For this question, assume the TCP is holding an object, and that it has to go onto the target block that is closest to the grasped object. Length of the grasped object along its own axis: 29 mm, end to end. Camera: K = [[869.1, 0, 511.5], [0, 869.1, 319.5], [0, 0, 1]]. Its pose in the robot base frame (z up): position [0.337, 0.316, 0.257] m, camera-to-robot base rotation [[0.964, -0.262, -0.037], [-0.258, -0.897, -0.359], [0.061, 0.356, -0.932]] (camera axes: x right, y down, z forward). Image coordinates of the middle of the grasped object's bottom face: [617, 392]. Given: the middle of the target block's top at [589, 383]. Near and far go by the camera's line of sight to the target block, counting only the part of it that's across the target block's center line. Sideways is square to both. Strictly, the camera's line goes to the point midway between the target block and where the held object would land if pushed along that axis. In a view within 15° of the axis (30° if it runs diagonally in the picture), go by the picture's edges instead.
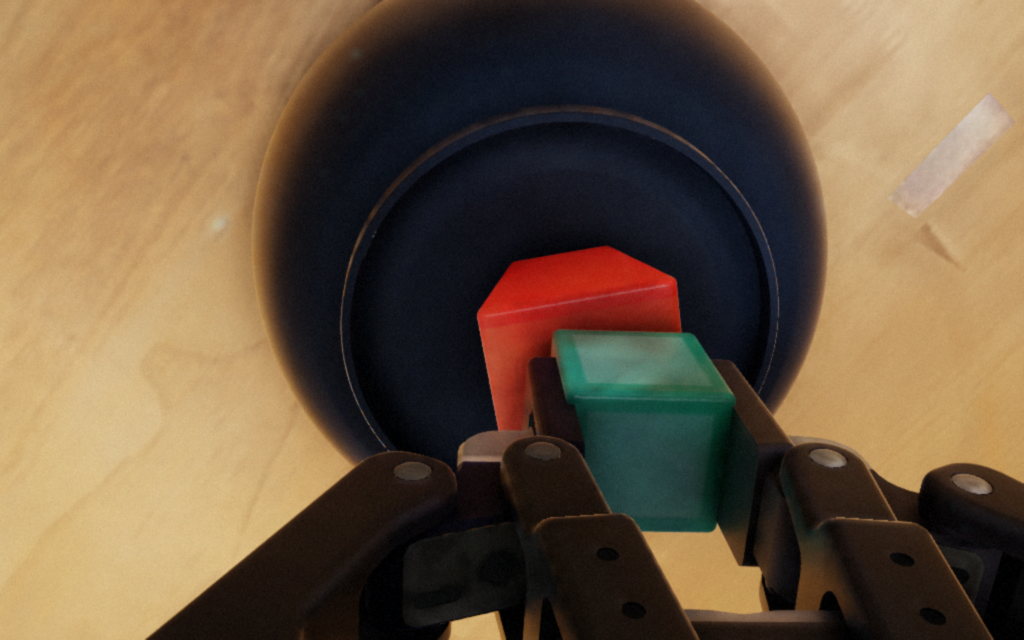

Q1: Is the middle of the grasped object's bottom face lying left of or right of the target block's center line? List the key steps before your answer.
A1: Leading end at [617, 392], target block at [589, 383]
Gap along the axis ≈ 2.1 mm
Pushed straight on, it lands at [616, 387]
Its miss has a component of 23.5 px right
Scale that way ≈ 4.92 px/mm
Offset = 23.5 / 4.92 = 4.8 mm
Final answer: right
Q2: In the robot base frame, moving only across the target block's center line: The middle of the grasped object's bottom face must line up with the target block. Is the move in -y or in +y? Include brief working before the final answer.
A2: Move right ≈ -4.8 mm, along [1.00, 0.10, 0.00]
Move away from the camera ≈ -3.1 mm, along [0.10, -1.00, 0.00]
y: -4.8 × 0.1 + -3.1 × -1.0 = 2.6 mm
Final answer: +y
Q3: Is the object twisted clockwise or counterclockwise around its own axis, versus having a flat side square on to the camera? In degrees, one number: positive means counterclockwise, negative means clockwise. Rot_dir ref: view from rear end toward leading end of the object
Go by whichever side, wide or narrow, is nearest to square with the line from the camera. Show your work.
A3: Across its leading end, its midline runs from [547, 390] to [687, 394]
Square to the camera, that would run from [551, 416] to [685, 368]
So it's rolled about 24° clockwise
Final answer: -24
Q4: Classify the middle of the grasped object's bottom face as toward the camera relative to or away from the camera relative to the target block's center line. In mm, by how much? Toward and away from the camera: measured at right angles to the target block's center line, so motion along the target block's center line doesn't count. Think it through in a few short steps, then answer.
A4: Leading end at [617, 392], target block at [589, 383]
Gap along the axis ≈ 2.1 mm
Pushed straight on, it lands at [616, 387]
Its miss has a component of 13.6 px away from the camera
Scale that way ≈ 4.4 px/mm
Offset = 13.6 / 4.4 = 3.1 mm
Final answer: 3.1 mm away
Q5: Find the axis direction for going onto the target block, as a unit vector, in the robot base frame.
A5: [0.00, 0.00, -1.00]
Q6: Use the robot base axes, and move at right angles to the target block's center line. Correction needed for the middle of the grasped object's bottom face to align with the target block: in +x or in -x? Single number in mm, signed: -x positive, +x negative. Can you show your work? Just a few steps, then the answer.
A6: Move right ≈ -4.8 mm, along [1.00, 0.10, 0.00]
Move away from the camera ≈ -3.1 mm, along [0.10, -1.00, 0.00]
x: -4.8 × 1.0 + -3.1 × 0.1 = -5.1 mm
Final answer: 5.1
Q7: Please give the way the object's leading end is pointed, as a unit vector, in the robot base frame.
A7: [0.01, -0.01, -1.00]
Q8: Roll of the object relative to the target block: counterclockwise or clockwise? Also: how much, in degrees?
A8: 12° clockwise
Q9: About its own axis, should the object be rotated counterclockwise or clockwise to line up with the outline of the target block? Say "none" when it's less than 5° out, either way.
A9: counterclockwise
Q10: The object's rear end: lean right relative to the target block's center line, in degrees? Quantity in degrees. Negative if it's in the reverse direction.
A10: -1
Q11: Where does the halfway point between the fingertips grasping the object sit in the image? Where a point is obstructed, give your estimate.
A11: [622, 401]
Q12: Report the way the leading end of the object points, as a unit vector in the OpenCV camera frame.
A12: [-0.05, -0.35, 0.93]
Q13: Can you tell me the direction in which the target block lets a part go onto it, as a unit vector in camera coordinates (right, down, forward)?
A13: [-0.06, -0.36, 0.93]
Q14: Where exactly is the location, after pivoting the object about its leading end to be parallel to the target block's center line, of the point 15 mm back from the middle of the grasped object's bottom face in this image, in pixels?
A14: [632, 427]
